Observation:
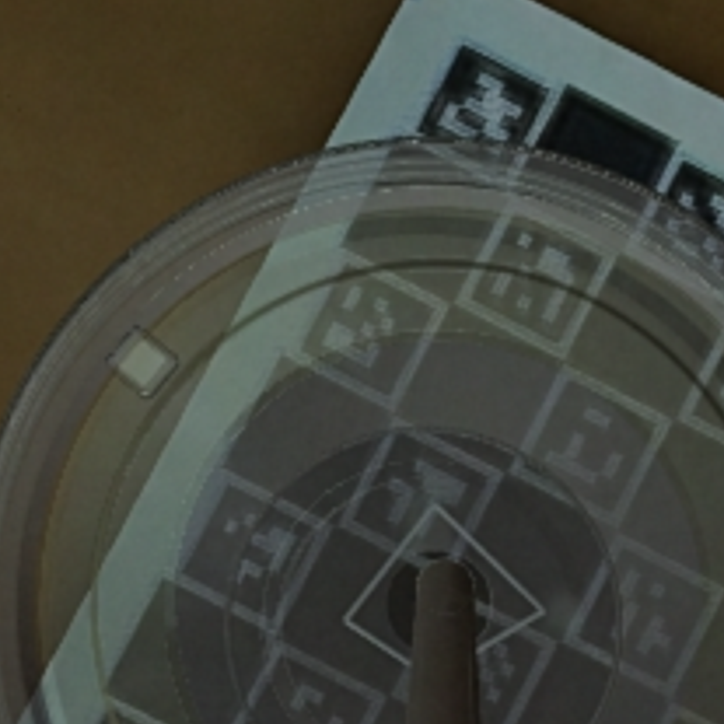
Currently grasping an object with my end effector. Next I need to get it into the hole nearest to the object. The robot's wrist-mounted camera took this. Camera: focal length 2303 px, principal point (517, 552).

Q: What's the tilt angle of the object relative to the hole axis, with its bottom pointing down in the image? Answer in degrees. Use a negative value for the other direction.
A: -12
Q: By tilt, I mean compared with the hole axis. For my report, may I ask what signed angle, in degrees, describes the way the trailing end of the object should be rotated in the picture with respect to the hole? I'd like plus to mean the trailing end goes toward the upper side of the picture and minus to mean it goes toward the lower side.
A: +12°
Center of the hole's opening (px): (448, 592)
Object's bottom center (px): (445, 586)
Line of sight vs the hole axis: 1°
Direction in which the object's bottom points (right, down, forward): [-0.03, -0.17, 0.99]
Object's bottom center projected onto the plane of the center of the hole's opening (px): (445, 588)
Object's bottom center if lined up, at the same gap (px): (448, 591)
